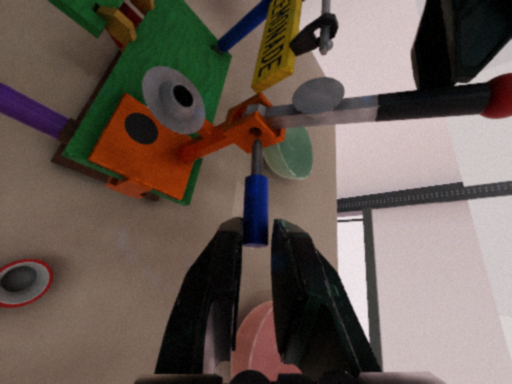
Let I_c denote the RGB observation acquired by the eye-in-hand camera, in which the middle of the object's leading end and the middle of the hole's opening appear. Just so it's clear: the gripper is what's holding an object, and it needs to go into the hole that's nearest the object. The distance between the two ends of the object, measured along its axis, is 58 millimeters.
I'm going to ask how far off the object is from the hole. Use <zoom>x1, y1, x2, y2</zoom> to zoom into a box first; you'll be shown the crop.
<zoom>220, 100, 320, 200</zoom>
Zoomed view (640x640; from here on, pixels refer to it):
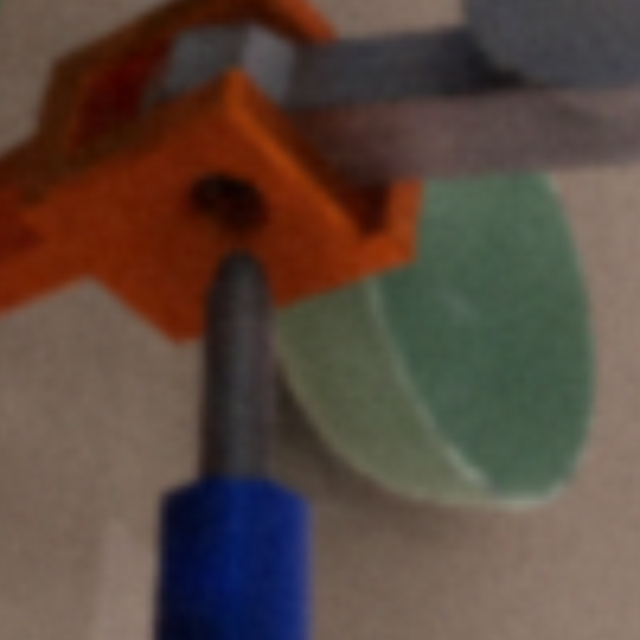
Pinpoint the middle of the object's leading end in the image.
[240, 260]
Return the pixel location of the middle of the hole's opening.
[225, 206]
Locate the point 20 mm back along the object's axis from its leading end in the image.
[235, 461]
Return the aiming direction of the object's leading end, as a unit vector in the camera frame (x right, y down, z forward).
[0.02, -0.92, 0.38]
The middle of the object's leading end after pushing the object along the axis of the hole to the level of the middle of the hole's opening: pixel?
[244, 239]
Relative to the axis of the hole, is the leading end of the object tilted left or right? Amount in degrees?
8 degrees left
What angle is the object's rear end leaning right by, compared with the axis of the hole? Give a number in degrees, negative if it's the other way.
8
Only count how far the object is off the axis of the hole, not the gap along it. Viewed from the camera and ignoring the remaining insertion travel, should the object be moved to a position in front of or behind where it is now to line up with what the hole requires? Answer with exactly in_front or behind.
in_front
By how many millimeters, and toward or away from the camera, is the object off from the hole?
4.0 mm away from the camera.
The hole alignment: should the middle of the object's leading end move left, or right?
left
